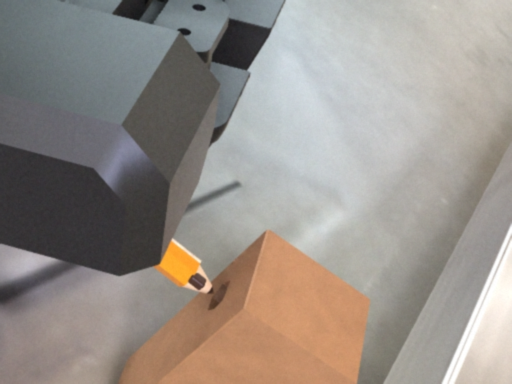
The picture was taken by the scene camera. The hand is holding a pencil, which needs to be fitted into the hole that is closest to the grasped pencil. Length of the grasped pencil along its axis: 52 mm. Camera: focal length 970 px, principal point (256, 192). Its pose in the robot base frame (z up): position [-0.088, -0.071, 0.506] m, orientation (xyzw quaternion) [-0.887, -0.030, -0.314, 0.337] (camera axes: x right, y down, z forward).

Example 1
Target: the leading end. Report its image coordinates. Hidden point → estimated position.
(214, 294)

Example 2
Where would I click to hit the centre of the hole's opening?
(218, 295)

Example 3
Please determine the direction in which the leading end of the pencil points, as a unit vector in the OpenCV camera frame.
[0.75, 0.62, 0.25]

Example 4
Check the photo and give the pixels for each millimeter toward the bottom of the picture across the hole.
3.3

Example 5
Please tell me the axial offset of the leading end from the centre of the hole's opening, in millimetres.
1

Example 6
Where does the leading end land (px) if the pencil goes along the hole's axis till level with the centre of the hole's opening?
(218, 296)

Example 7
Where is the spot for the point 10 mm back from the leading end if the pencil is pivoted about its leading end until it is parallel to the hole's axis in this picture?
(188, 276)

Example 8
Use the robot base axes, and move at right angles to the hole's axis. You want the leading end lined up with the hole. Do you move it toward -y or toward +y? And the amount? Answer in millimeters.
0 mm

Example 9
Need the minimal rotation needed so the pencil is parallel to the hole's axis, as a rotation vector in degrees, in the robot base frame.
[-2, -4, 2]

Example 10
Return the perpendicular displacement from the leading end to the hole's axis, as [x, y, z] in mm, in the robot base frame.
[0.1, 0.2, 0.1]

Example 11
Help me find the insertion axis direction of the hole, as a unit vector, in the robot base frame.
[0.91, -0.41, 0.00]

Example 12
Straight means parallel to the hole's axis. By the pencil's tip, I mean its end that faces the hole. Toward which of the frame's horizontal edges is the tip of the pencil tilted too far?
Toward the bottom edge

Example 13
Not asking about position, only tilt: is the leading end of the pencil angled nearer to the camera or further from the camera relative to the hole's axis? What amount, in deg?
1° further

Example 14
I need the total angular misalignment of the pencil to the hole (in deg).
4
